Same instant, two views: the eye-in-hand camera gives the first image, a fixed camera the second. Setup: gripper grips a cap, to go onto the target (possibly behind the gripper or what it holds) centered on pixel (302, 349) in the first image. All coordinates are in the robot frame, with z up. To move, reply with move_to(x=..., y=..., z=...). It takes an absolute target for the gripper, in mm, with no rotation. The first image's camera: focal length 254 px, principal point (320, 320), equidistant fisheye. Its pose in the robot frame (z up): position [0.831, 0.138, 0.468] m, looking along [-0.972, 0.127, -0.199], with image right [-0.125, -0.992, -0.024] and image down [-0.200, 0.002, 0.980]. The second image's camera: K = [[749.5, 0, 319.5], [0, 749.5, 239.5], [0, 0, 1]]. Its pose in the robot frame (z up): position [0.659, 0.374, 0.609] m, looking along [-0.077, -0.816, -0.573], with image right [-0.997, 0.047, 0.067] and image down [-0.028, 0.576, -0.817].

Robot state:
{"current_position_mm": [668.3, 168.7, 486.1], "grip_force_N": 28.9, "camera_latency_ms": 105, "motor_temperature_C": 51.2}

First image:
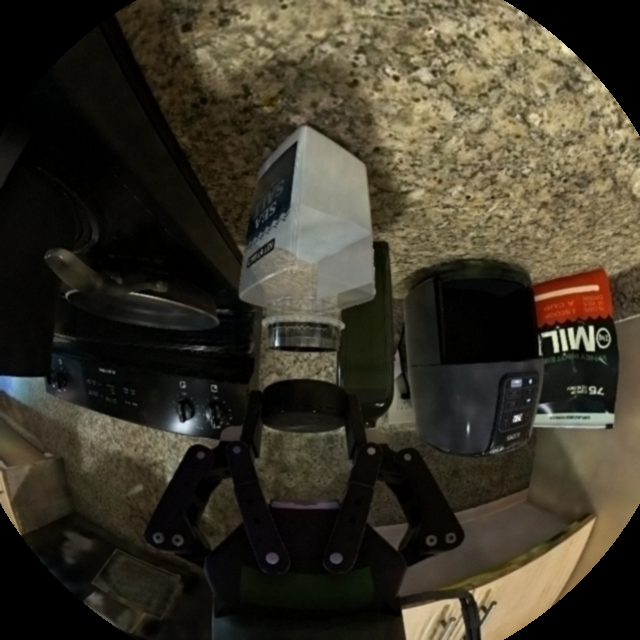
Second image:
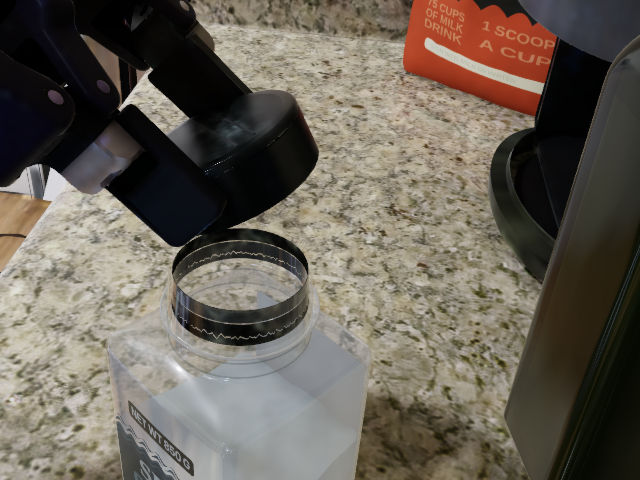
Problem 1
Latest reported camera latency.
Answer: 105 ms
